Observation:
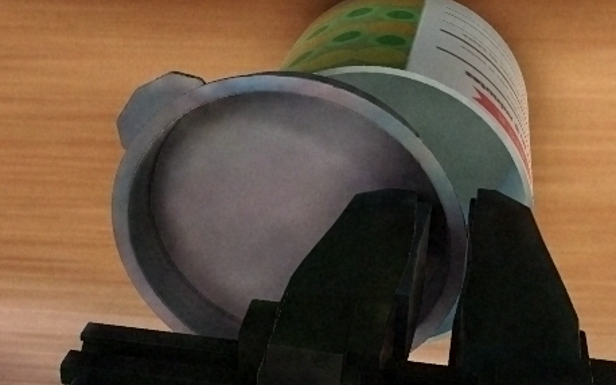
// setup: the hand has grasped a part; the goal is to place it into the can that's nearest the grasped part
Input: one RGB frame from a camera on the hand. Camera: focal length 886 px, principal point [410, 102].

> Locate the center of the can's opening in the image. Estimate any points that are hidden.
[372, 216]

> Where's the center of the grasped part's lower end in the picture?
[299, 211]

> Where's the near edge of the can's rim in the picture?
[423, 81]

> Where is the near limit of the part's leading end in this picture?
[343, 79]

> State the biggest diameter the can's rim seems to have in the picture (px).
309

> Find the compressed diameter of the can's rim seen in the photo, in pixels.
267

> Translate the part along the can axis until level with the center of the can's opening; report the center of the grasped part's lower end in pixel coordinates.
[301, 205]

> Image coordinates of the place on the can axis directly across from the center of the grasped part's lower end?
[370, 222]

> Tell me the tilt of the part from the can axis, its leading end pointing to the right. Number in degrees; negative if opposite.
-1.0

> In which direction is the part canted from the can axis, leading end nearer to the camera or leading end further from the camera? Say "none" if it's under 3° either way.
none

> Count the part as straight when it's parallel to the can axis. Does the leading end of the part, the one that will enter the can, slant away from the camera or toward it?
toward

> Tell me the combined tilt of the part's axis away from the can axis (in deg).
2.4
